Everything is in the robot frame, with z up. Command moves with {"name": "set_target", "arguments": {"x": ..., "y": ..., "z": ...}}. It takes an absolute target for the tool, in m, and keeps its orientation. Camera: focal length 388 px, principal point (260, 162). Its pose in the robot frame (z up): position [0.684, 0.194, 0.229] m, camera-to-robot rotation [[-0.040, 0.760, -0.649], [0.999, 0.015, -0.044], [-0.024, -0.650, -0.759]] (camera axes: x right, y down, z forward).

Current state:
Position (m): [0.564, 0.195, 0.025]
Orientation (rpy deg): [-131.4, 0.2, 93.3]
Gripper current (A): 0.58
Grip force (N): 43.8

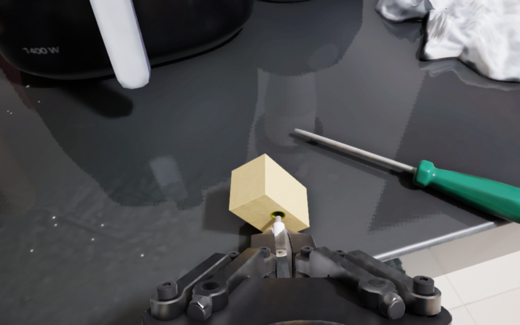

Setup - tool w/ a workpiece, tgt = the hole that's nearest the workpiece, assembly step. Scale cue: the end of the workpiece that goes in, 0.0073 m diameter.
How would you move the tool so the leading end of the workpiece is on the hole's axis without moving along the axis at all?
{"name": "set_target", "arguments": {"x": 0.564, "y": 0.195, "z": 0.026}}
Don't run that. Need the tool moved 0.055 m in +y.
{"name": "set_target", "arguments": {"x": 0.564, "y": 0.250, "z": 0.025}}
